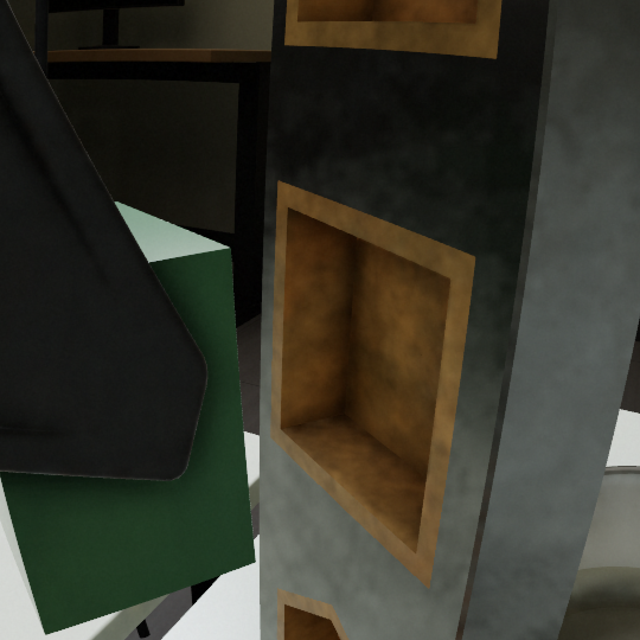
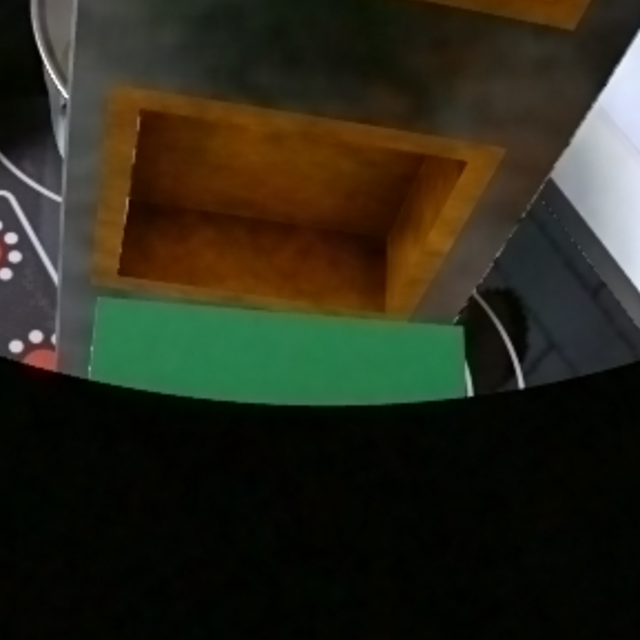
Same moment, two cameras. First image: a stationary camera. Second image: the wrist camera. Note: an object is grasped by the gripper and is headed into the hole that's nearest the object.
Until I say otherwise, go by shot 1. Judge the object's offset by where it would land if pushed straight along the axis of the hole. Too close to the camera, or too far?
Too close.
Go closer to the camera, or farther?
Farther.
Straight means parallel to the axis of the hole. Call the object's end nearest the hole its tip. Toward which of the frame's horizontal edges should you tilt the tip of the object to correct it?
Toward the bottom edge
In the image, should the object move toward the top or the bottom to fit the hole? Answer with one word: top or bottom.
bottom
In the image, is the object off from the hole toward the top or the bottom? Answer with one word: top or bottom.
top
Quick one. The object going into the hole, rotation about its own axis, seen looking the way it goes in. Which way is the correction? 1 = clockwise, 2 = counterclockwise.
1
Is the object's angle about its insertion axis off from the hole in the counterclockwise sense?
Yes.
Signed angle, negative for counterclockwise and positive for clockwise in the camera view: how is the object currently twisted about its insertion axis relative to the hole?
-4°
